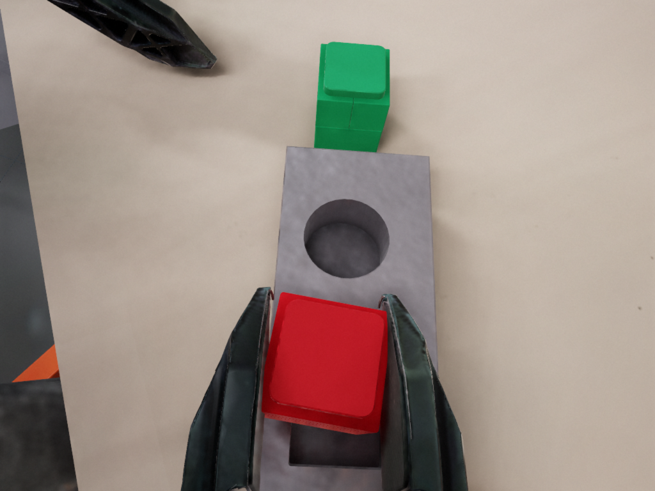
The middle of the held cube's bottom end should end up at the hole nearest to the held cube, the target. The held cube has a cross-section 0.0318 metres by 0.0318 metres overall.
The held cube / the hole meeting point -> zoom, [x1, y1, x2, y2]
[170, 191, 470, 491]
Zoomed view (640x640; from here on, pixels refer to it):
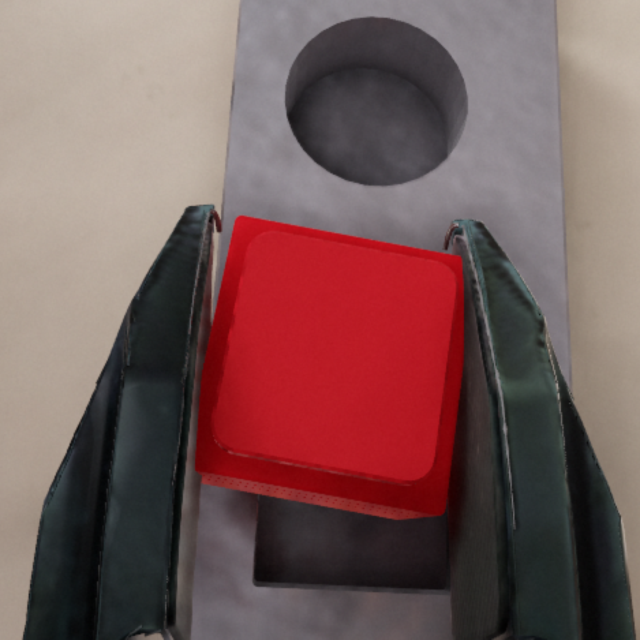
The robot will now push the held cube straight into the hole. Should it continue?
Not yet. Turn the held cube 7° counterclockwise, as seen from its tail end. Move the held cube 8 mm right and 12 mm toward the bottom of the picture. Then guide it straight in.
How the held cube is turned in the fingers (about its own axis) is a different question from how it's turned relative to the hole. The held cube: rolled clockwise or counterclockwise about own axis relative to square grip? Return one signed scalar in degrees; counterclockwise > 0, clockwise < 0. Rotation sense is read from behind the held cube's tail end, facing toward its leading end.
-8
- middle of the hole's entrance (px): [365, 475]
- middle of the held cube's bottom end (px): [317, 395]
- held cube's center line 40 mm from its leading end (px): [337, 355]
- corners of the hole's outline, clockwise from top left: [266, 362], [469, 373], [470, 596], [251, 586]
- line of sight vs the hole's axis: 6°
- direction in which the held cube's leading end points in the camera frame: [-0.07, 0.37, 0.93]
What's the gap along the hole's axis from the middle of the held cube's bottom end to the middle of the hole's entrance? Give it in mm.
Can't tell exactly from nearly end-on: probably 0 to 10 mm. A side view would settle it.
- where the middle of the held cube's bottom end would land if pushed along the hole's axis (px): [316, 400]
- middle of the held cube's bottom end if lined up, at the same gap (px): [368, 473]
